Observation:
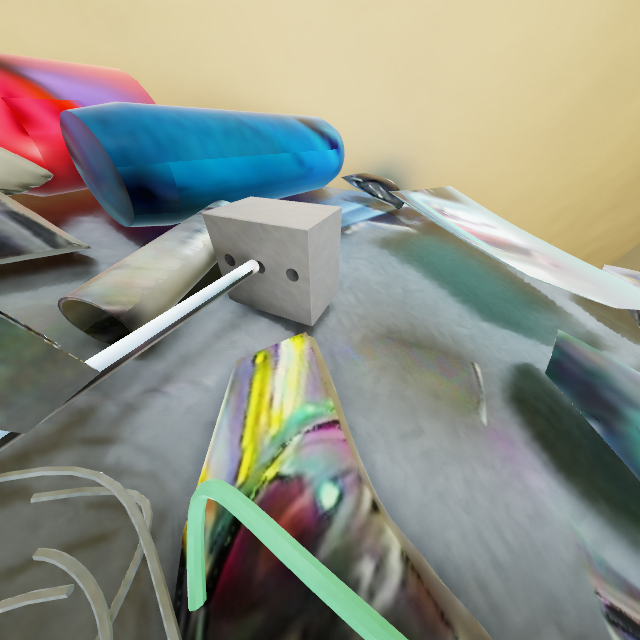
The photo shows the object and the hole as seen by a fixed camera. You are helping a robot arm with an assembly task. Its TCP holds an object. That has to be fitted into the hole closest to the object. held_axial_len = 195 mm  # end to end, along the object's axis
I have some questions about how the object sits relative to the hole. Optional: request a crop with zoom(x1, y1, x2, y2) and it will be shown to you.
zoom(200, 220, 300, 320)
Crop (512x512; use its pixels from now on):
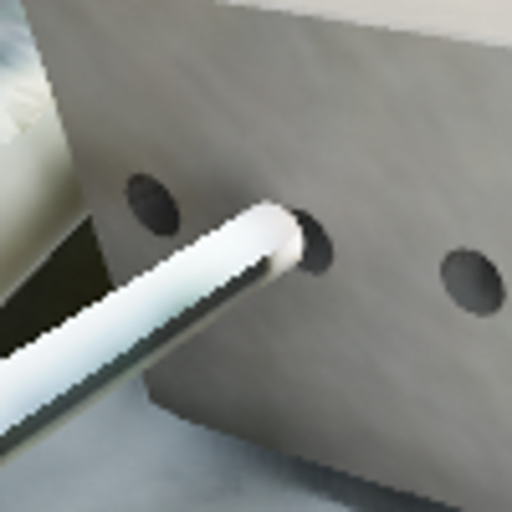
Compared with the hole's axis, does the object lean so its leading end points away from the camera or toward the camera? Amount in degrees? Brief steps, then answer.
If it were straight, the object would be seen about 49° from end-on
It's seen about 47° from end-on
Its rear end leans 49 - 47 = 2° toward the camera, so its leading end points away from the camera
So: 2 degrees away
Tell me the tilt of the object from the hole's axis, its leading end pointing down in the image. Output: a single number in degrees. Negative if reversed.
0
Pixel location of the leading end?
(279, 232)
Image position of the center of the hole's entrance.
(303, 242)
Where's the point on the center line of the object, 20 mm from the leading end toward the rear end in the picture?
(166, 306)
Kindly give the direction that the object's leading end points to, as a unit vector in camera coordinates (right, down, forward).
[0.40, -0.57, 0.71]
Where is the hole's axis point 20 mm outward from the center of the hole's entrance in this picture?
(190, 320)
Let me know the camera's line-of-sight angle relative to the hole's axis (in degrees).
48
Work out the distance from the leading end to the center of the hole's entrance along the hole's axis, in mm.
1.0
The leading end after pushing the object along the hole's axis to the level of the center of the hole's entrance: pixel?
(285, 229)
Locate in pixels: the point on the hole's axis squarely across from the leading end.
(298, 245)
